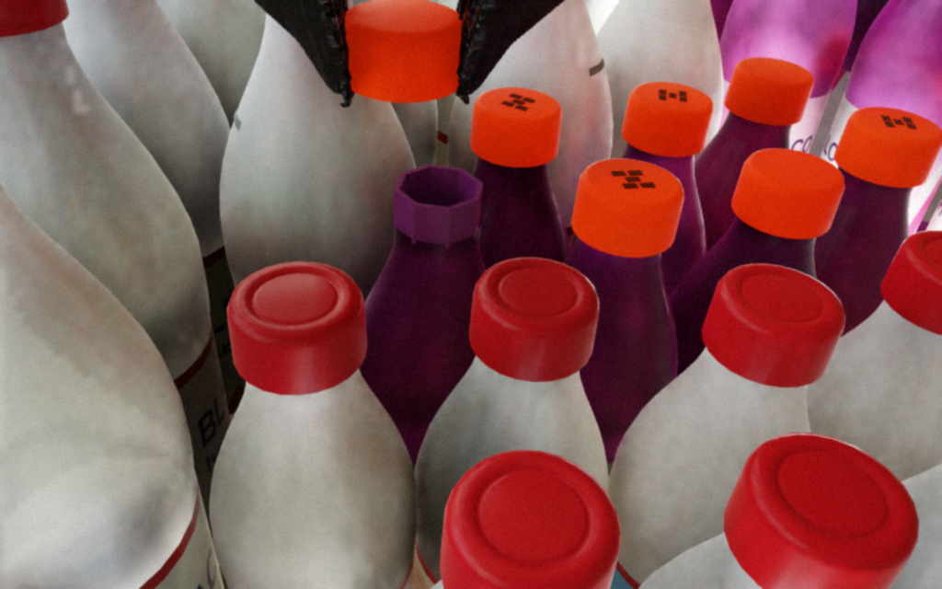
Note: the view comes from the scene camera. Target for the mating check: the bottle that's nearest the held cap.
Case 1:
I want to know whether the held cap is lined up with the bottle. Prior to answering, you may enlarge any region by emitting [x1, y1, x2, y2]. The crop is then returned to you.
[200, 0, 550, 350]
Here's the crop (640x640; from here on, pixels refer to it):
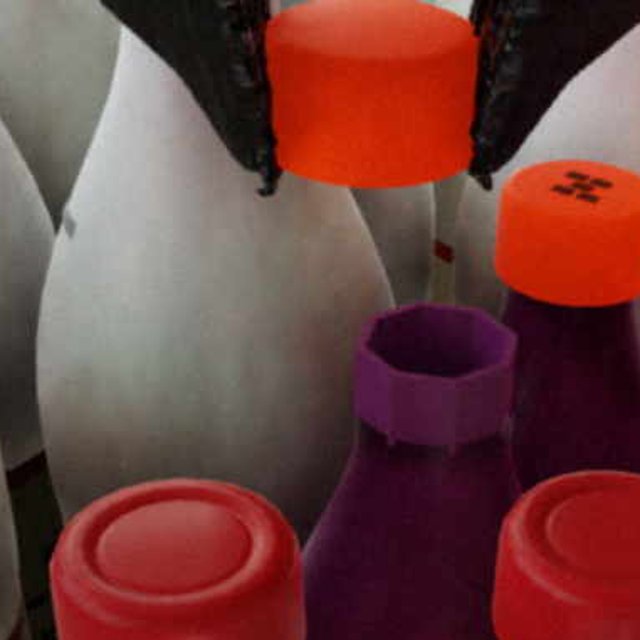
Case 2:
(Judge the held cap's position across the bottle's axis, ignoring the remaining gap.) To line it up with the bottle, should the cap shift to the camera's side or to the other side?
the camera's side
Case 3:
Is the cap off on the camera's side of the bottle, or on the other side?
the other side
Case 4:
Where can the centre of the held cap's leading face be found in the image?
[372, 142]
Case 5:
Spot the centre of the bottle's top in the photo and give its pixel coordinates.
[437, 340]
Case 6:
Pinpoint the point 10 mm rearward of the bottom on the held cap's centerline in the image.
[371, 70]
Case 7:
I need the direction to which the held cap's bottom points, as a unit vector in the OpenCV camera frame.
[-0.05, 0.79, 0.61]
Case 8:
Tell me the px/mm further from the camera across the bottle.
3.3
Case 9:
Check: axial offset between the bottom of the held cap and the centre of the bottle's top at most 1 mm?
No
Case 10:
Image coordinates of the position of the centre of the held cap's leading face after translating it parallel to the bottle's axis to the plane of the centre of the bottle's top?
[371, 333]
